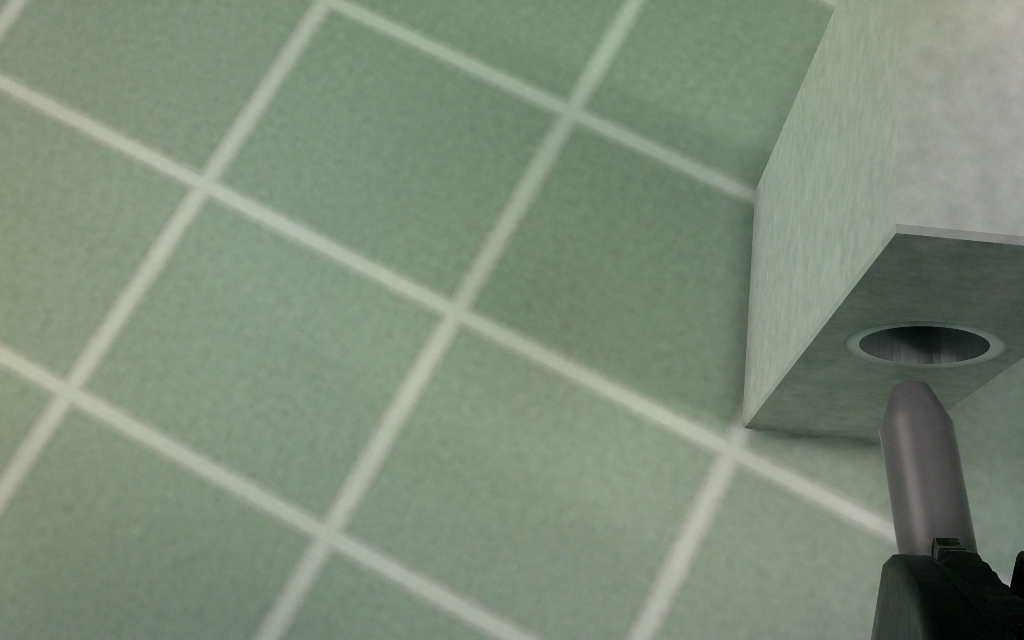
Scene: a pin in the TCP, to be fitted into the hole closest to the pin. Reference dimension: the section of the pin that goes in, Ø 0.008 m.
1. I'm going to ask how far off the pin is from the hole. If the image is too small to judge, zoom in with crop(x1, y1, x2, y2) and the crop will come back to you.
crop(684, 240, 1024, 580)
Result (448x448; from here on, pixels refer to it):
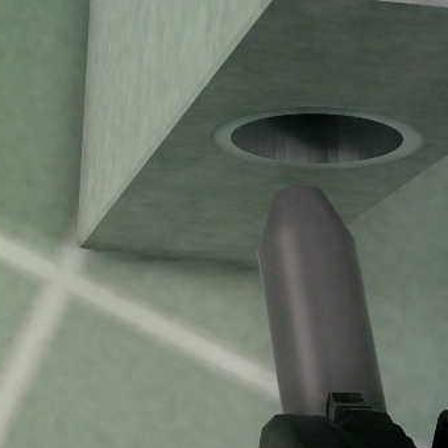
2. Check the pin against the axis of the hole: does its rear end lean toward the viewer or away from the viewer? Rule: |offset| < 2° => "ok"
toward
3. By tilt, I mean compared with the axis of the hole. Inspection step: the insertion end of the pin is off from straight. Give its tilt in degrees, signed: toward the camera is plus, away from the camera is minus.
-5°
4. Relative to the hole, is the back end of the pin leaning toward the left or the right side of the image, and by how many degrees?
Toward the right side, 9 degrees
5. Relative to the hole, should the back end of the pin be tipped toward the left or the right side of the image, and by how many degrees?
Toward the left side, 9 degrees
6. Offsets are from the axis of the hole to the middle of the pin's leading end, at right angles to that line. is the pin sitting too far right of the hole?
no
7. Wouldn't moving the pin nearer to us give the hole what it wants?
Yes
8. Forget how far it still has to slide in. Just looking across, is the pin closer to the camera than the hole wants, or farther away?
farther away
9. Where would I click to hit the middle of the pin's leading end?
(296, 192)
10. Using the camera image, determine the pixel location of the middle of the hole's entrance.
(315, 139)
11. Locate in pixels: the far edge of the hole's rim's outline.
(314, 163)
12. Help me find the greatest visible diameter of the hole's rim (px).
173
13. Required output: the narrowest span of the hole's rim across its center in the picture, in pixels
50
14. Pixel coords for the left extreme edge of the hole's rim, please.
(230, 138)
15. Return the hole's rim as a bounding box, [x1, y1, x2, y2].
[230, 113, 403, 163]
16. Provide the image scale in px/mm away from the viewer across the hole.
3.6
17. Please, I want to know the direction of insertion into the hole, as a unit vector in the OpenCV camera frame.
[0.11, -0.95, 0.30]
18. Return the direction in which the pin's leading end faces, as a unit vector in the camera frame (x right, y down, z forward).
[-0.01, -0.90, 0.43]
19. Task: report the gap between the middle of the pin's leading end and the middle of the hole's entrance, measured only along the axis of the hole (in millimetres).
3.7
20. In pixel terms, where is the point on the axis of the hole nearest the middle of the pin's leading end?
(314, 181)
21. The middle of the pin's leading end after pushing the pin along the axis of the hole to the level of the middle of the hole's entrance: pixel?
(297, 152)
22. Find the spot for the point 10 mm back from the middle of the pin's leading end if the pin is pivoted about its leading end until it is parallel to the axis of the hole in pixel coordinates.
(295, 307)
